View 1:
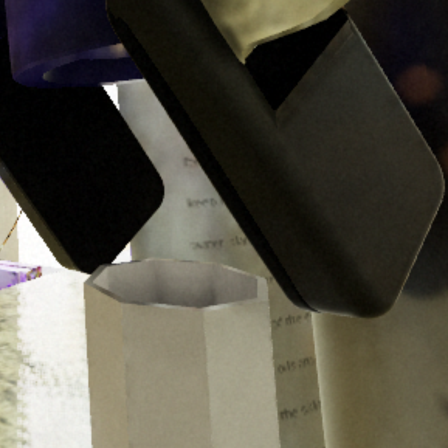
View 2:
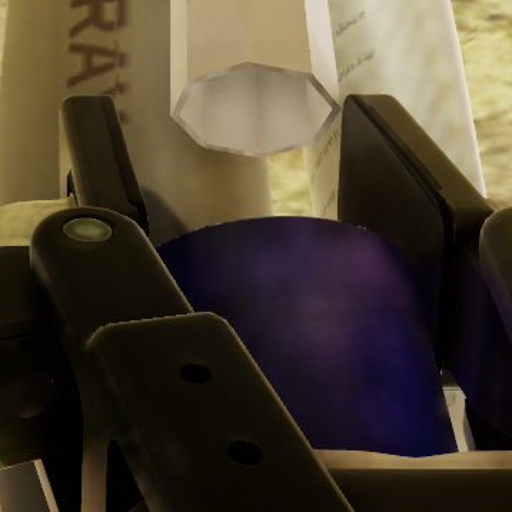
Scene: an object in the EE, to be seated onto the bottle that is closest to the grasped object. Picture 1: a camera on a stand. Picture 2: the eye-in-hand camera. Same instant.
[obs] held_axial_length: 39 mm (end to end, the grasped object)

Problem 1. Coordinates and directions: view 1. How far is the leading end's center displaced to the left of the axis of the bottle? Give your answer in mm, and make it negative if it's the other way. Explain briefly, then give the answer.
Leading end at [145, 65], bottle at [174, 280]
Gap along the axis ≈ 28.6 mm
Pushed straight on, it lands at [159, 287]
Its miss has a component of 15.6 px to the left
Scale that way ≈ 8.08 px/mm
Offset = 15.6 / 8.08 = 1.9 mm
Answer: 1.9
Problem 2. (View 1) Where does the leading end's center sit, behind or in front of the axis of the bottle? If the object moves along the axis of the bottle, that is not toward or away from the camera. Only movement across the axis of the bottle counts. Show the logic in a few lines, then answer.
View 1: leading end at [145, 65], bottle at [174, 280]
View 2: leading end at [263, 287], bottle at [254, 112]
Let g be the gap along the axis, d the offset away from view 1's camera, and s the offset to the right in view 1
s ≈ -1.9 mm
In view 1 it looks 26.6 mm out along the axis: 0.96 g + 0.27 d = 26.6
In view 2 it looks -0.2 mm across the axis (right is positive): 0.57 d - 0.82 s = -0.2
Solving: g = 28.6 mm, d = -3.1 mm
Answer: In front
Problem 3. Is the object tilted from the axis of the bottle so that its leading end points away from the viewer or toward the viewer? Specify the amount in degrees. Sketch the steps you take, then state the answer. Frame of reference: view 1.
If it were straight, the object would be seen about 95° from end-on
It's seen about 99° from end-on
Its back end leans 99 - 95 = 4° away from the viewer, so its leading end points toward the viewer
Answer: Toward, 4°
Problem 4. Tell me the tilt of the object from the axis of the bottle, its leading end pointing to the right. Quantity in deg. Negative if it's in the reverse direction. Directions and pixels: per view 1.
5
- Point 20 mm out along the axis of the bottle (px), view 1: [164, 129]
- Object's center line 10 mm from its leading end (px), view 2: [277, 368]
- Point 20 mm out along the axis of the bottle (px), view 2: [262, 239]
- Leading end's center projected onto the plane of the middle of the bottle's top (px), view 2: [251, 96]
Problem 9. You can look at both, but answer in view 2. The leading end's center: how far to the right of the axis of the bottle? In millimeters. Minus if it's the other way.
-0.3
